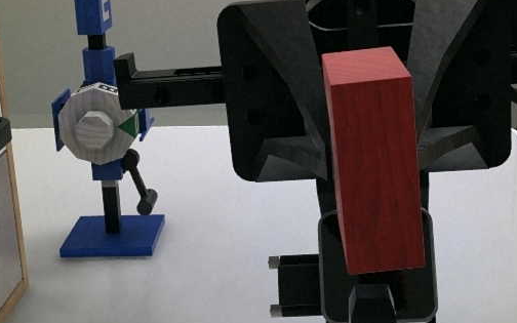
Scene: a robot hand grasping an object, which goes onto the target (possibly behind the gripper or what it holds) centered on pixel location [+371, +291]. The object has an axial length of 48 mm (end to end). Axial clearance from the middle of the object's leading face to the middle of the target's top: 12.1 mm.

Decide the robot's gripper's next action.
Swing the object's upper end 4.8° right, pivoting on its leading end. Turn it 6.9° clockwise, as seen from its upper end. Move the object 2 mm left and 5 mm towards the camera. Then push it straight on.

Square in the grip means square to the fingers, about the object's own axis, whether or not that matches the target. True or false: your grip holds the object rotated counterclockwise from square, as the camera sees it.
True

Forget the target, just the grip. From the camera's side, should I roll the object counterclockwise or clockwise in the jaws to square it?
clockwise
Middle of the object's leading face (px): [378, 241]
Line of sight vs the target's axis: 64.4°
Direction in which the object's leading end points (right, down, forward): [0.11, 0.95, 0.30]
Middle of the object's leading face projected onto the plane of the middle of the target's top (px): [378, 282]
